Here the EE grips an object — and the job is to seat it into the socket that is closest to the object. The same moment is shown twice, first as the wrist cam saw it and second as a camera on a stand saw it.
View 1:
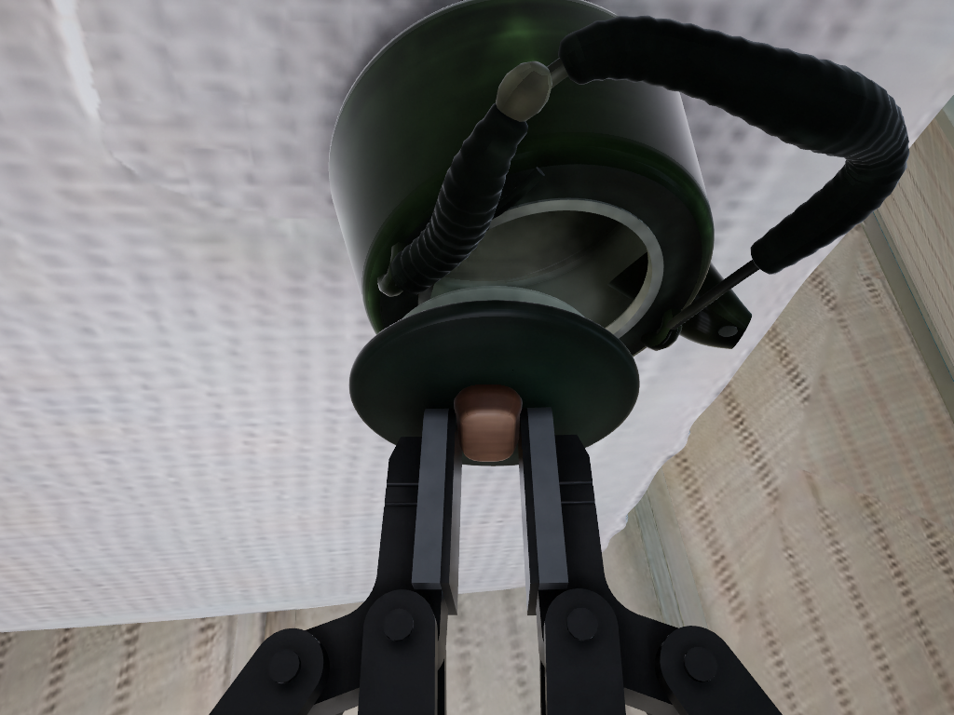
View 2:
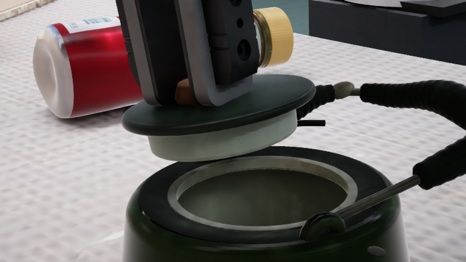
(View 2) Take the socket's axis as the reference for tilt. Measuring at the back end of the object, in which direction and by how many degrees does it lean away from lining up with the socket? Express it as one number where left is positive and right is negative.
+7°

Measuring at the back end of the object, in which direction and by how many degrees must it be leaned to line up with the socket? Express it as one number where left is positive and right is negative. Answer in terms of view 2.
-7°

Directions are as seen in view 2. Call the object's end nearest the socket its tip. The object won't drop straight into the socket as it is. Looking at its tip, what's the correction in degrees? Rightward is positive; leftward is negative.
-7°

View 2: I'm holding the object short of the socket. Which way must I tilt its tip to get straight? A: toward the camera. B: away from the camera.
B

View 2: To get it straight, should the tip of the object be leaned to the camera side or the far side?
Lean it 4° to the far side.

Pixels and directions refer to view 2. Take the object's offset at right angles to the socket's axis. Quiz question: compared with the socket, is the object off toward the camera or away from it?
Away from it

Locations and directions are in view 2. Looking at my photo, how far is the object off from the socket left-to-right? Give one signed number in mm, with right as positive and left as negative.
-11.2 mm

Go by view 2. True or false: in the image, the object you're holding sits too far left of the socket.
True
